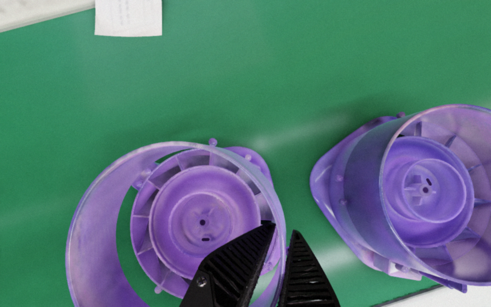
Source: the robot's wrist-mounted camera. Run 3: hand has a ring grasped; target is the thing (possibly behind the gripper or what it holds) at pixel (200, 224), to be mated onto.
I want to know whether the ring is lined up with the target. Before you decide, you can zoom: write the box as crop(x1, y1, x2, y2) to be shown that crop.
crop(80, 47, 340, 307)
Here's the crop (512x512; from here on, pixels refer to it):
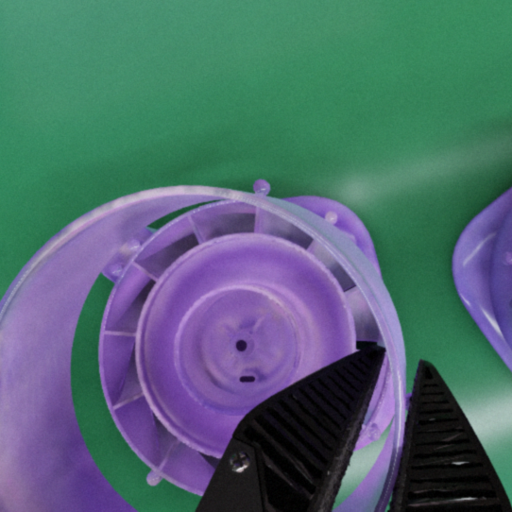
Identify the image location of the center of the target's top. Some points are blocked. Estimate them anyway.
(237, 348)
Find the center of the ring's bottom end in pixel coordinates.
(231, 365)
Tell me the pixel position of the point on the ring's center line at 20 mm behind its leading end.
(214, 378)
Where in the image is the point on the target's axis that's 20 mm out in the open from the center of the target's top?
(225, 356)
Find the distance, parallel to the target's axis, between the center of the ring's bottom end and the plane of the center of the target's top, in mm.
Hard to tell from nearly end-on: roughly 4 to 25 mm. A side view would help.
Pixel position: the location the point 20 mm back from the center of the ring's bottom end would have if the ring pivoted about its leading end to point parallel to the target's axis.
(218, 375)
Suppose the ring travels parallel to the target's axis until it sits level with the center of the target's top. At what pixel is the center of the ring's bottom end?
(237, 359)
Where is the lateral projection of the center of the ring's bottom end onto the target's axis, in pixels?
(230, 353)
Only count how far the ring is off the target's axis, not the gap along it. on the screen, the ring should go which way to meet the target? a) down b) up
b
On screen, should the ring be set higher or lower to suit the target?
higher
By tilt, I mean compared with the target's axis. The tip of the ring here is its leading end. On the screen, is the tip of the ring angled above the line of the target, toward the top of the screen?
Yes
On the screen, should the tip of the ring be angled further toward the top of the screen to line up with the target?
No
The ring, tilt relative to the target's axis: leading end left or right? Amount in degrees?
right, 3.7°
